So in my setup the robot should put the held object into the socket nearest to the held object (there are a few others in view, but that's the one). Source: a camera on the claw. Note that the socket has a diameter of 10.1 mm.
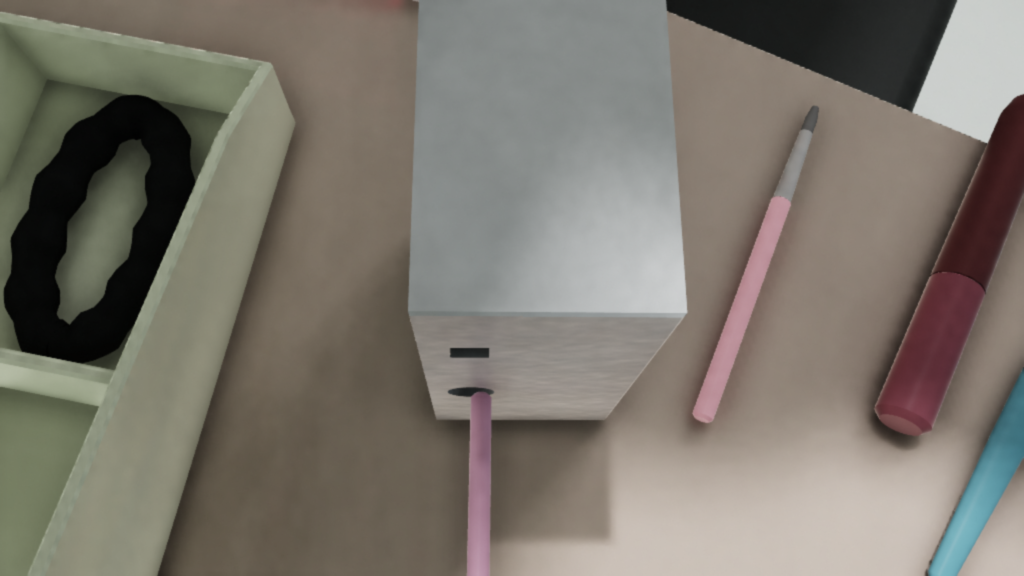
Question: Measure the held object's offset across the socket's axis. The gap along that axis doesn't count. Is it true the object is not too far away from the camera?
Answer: Yes
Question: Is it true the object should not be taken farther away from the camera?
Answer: No
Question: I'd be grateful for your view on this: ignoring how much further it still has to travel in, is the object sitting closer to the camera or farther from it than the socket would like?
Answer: closer
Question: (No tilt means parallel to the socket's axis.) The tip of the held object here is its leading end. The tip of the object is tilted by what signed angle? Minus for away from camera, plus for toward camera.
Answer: -10°
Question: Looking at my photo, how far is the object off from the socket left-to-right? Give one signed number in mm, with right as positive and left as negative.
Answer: +2.2 mm
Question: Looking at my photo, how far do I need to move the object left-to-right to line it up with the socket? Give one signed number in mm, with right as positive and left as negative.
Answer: -2.2 mm
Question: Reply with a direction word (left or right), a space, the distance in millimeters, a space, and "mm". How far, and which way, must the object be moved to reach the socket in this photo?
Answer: left 2.2 mm
